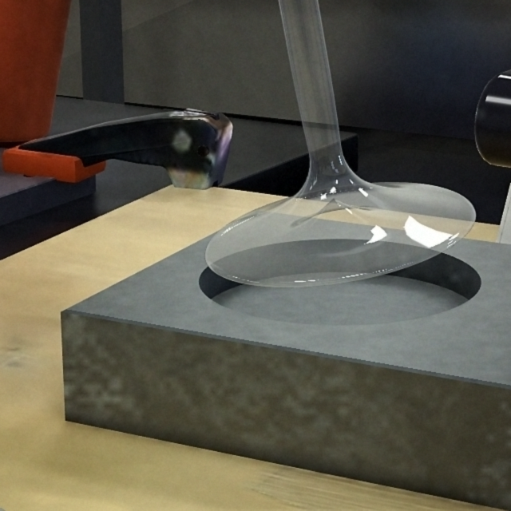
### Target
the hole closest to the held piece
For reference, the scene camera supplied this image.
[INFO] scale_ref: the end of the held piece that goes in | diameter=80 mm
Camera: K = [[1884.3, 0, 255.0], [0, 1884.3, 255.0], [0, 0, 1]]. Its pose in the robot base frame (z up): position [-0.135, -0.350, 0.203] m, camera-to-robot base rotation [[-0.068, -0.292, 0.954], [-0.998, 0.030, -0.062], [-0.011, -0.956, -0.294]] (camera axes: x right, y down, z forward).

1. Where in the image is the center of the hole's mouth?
[339, 279]
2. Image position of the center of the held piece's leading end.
[339, 235]
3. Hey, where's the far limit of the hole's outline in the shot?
[339, 238]
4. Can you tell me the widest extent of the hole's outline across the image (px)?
282 px
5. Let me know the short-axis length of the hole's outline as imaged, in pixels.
86 px
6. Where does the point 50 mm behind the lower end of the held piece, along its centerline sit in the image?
[311, 71]
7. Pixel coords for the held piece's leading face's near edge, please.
[341, 285]
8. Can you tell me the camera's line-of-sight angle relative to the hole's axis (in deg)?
72°
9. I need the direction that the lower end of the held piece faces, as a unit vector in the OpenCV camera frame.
[0.17, 0.93, 0.34]
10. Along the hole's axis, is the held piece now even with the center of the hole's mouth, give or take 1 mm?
no
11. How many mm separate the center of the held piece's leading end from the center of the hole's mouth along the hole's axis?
13.1 mm
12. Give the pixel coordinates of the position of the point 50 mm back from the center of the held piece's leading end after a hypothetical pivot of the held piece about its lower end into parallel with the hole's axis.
[340, 67]
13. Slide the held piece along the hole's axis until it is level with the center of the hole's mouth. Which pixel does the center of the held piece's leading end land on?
[339, 278]
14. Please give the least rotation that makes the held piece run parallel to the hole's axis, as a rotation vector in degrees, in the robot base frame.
[10, 2, 0]
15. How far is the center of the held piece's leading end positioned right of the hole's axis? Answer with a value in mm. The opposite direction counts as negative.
0.1
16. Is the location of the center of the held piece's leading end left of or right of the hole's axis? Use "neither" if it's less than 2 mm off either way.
neither
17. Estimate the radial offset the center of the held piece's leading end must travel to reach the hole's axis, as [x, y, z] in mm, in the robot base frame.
[-0.4, 0.1, 0.0]
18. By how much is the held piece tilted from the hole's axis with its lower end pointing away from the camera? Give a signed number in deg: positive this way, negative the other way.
3
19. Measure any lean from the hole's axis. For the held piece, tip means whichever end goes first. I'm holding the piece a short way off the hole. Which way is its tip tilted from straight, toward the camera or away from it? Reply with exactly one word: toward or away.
away
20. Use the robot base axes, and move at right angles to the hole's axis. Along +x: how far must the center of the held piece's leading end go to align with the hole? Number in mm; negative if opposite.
-0.4
